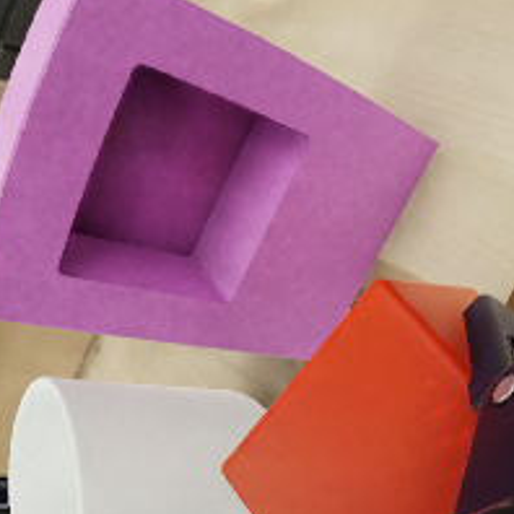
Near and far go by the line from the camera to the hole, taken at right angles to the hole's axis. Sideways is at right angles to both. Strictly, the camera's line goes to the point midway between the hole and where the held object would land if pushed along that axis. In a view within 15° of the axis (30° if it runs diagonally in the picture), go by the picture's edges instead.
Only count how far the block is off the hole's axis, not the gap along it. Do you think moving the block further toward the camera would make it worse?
No
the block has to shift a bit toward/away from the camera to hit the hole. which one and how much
toward, 25.1 mm
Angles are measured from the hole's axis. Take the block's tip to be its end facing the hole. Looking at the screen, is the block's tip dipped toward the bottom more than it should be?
No
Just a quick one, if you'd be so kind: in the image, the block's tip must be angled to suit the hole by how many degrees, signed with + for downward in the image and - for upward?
+4°
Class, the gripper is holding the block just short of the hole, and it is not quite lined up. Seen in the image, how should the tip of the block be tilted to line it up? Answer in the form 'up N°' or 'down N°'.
down 4°
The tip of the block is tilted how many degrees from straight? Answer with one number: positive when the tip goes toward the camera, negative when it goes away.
+18°
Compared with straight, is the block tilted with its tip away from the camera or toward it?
It's tilted with its tip toward the camera.
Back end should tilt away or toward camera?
toward
